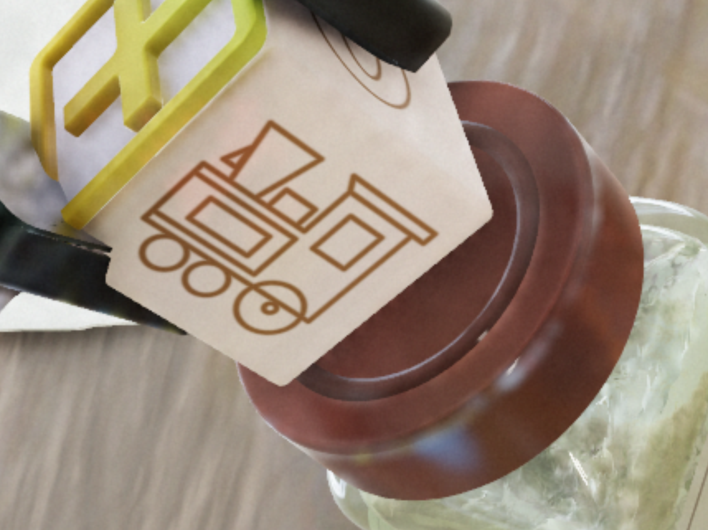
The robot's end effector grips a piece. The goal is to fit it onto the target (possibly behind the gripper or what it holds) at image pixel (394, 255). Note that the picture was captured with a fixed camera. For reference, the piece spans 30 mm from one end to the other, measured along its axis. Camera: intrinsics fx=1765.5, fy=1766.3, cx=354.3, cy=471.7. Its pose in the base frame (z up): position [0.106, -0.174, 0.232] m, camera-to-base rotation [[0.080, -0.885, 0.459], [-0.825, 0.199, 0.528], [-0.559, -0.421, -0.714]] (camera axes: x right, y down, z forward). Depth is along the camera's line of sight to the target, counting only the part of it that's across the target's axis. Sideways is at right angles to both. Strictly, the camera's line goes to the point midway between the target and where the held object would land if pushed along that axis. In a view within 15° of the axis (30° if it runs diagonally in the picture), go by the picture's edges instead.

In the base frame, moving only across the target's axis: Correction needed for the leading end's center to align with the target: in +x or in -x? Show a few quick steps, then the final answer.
Move down in the image ≈ 0.7 mm, along [-0.65, 0.76, 0.00]
Move away from the camera ≈ 2.6 mm, along [0.76, 0.65, 0.00]
x: 0.7 × -0.65 + 2.6 × 0.76 = 1.5 mm
Answer: +x

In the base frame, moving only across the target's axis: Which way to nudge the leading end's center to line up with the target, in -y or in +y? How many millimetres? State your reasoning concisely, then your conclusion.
Move down in the image ≈ 0.7 mm, along [-0.65, 0.76, 0.00]
Move away from the camera ≈ 2.6 mm, along [0.76, 0.65, 0.00]
y: 0.7 × 0.76 + 2.6 × 0.65 = 2.2 mm
Answer: 2.2 mm +y

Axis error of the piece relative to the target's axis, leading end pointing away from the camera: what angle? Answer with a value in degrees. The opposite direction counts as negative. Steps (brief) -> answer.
If it were straight, the piece would be seen about 50° from end-on
It's seen about 57° from end-on
Its tail end leans 57 - 50 = 7° away from the camera, so its leading end points towards the camera
Answer: -7

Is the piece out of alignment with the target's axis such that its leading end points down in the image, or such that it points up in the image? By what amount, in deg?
6° up

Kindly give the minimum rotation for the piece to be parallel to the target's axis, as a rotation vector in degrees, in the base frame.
[9, -2, 0]

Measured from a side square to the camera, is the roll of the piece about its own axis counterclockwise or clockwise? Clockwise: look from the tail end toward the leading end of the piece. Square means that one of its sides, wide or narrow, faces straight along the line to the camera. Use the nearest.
Clockwise

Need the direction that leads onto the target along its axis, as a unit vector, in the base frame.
[0.00, 0.00, -1.00]

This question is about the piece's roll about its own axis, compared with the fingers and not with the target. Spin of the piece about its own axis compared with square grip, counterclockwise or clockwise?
Clockwise

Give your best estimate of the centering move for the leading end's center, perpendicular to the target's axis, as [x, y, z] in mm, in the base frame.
[1.5, 2.2, 0.0]

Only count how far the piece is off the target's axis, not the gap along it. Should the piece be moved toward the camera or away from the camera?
away from the camera

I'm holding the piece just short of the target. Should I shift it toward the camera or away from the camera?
I should shift it away from the camera.
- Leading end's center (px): (360, 213)
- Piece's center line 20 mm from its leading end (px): (212, 106)
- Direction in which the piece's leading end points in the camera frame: [0.68, 0.41, 0.61]
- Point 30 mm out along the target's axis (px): (218, 89)
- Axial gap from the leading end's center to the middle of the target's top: 9.5 mm
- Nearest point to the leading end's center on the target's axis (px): (343, 207)
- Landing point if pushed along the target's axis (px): (411, 262)
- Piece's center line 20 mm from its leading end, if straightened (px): (238, 98)
